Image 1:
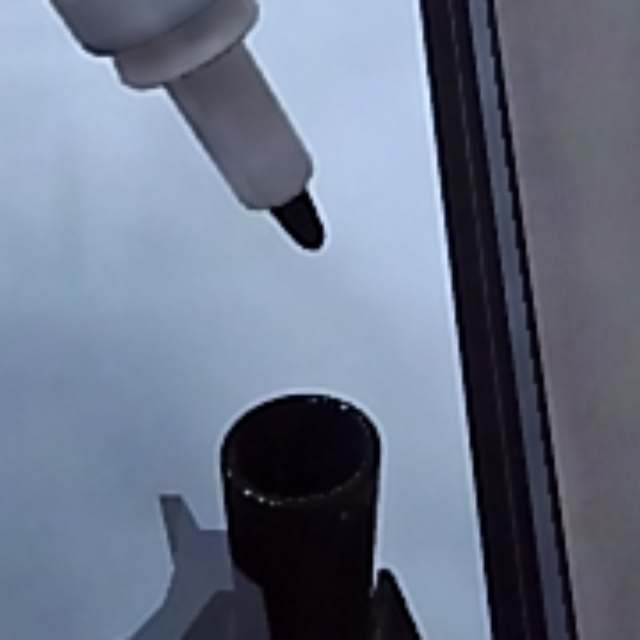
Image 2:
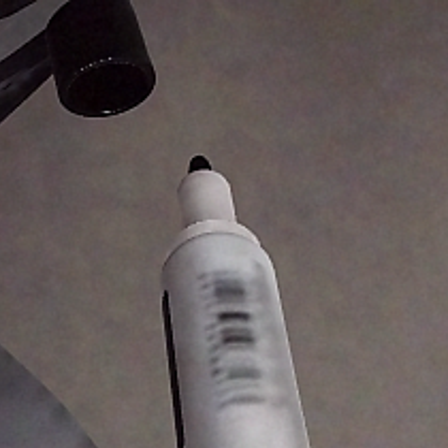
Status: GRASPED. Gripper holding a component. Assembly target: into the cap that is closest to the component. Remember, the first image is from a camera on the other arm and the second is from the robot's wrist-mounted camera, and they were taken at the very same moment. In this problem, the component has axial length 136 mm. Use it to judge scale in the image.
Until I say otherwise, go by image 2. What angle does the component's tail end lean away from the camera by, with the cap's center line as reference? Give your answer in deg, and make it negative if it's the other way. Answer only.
-26
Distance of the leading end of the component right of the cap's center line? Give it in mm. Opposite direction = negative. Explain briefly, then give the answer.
Leading end at (198,159), cap at (108,89)
Gap along the axis ≈ 14.6 mm
Pushed straight in, it lands at (172,72)
Its miss has a component of 66.5 px right
Scale that way ≈ 6.94 px/mm
Offset = 66.5 / 6.94 = 9.6 mm
Answer: 9.6
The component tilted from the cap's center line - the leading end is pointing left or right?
right
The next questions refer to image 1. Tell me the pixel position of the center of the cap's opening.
(301,445)
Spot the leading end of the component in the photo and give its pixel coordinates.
(317,247)
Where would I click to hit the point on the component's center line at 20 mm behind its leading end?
(207,70)
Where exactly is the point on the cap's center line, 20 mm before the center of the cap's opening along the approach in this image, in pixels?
(299,255)
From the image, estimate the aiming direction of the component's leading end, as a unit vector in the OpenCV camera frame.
[0.40, 0.80, 0.45]
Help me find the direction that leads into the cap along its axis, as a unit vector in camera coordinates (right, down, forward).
[-0.05, 0.91, 0.42]
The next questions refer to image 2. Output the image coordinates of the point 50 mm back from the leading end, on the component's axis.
(235,399)
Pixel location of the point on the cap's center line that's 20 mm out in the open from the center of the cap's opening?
(142,210)
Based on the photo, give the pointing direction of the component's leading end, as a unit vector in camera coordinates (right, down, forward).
[-0.14, -0.73, 0.67]
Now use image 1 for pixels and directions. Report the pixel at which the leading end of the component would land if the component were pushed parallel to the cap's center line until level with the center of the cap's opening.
(318,375)
